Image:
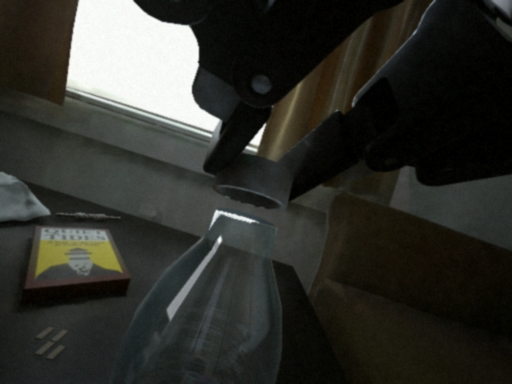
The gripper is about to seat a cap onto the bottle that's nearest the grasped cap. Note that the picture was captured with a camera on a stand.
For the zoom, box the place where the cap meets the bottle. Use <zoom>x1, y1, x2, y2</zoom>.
<zoom>170, 140, 300, 270</zoom>
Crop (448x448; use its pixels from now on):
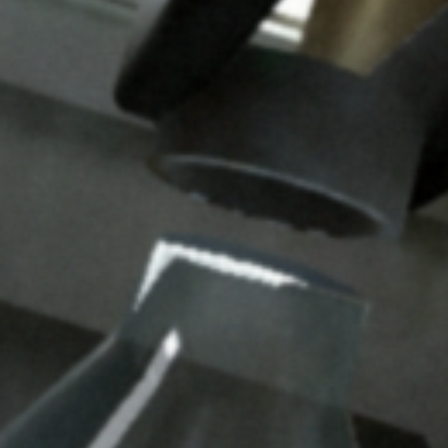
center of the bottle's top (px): [264, 268]
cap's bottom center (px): [272, 202]
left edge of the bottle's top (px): [158, 234]
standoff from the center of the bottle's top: 7.6 mm
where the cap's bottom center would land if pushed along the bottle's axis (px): [252, 265]
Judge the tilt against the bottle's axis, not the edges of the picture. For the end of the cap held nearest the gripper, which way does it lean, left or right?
left
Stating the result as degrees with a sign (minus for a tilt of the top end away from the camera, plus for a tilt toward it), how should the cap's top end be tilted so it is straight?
+15°
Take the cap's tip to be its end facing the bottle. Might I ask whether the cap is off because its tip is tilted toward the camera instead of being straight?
Yes
